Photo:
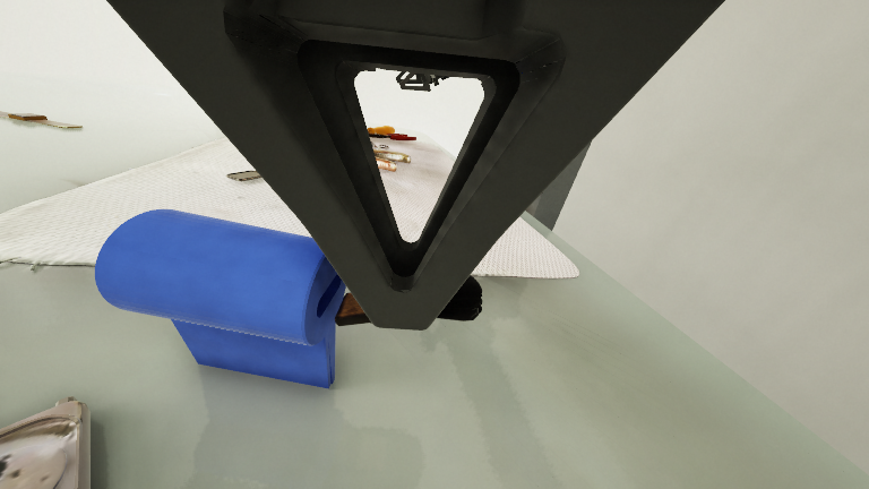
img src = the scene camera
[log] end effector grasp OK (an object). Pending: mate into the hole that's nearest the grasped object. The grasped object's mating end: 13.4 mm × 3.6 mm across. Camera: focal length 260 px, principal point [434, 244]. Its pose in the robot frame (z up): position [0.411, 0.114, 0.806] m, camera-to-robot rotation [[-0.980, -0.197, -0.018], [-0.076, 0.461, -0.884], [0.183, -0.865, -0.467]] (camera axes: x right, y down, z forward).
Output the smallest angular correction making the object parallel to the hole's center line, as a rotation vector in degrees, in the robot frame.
[0, -18, -6]
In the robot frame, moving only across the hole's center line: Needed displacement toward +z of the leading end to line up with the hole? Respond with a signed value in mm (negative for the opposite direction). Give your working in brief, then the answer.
Move toward the bottom of the picture ≈ -3.8 mm, along [0.00, 0.69, -0.72]
Move away from the viewer ≈ -3.0 mm, along [0.00, -0.72, -0.69]
z: -3.8 × -0.72 + -3.0 × -0.69 = 4.8 mm
Final answer: 4.8
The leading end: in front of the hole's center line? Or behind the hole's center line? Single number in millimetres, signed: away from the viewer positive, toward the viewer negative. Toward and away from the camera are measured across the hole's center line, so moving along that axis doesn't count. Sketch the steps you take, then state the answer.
Leading end at [341, 309], hole at [330, 292]
Gap along the axis ≈ 3.3 mm
Pushed straight in, it lands at [329, 306]
Its miss has a component of 3.4 px away from the viewer
Scale that way ≈ 1.12 px/mm
Offset = 3.4 / 1.12 = 3.0 mm
Final answer: 3.0
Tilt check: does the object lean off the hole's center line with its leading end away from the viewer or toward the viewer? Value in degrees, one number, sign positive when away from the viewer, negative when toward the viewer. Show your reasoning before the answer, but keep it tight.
If it were straight, the object would be seen about 75° from end-on
It's seen about 68° from end-on
Its back end leans 75 - 68 = 7° toward the viewer, so its leading end points away from the viewer
Final answer: 7
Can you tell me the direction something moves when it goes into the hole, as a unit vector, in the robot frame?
[1.00, 0.00, 0.00]
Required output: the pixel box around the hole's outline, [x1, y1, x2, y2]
[316, 270, 341, 317]
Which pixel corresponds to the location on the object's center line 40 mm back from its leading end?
[478, 292]
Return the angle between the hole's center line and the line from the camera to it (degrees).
72°
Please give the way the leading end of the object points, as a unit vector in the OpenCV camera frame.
[-0.99, 0.13, 0.03]
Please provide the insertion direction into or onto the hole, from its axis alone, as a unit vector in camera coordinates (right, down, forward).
[-0.98, -0.20, -0.02]
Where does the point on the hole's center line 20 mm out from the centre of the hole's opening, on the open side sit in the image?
[400, 306]
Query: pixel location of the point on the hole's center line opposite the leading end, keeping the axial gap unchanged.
[341, 295]
